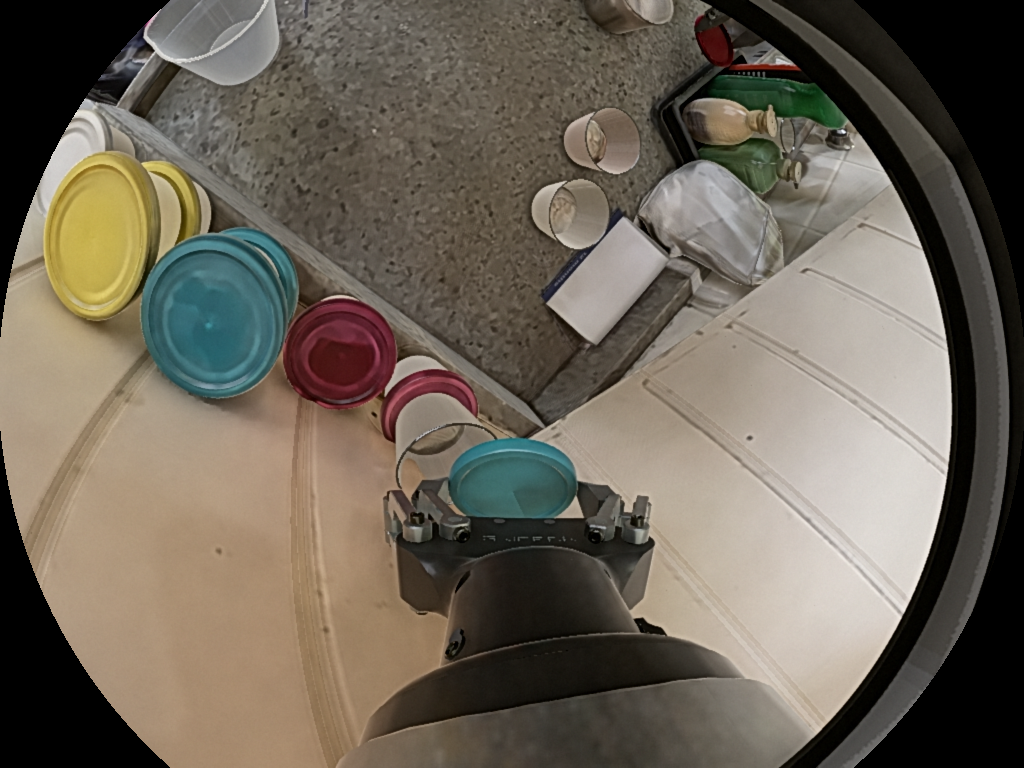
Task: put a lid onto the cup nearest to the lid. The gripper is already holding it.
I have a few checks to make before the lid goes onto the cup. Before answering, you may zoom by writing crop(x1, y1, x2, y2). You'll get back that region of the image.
crop(300, 320, 590, 610)
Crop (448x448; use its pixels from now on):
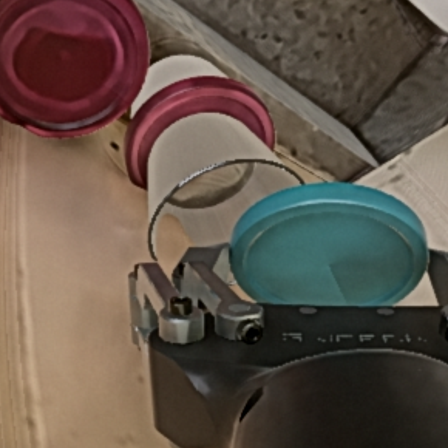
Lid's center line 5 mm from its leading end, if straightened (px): [334, 261]
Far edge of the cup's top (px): [261, 275]
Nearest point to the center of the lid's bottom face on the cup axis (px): [258, 283]
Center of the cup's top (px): [233, 230]
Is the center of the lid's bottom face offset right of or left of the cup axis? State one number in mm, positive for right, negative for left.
31.1
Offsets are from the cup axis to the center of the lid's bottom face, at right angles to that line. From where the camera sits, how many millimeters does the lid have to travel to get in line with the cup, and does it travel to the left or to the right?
31.1 mm, to the left
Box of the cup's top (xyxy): [147, 159, 312, 288]
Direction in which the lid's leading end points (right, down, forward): [-0.02, -0.57, 0.82]
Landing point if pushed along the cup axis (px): [298, 203]
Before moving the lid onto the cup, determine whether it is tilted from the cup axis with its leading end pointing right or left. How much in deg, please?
Right, 24 degrees
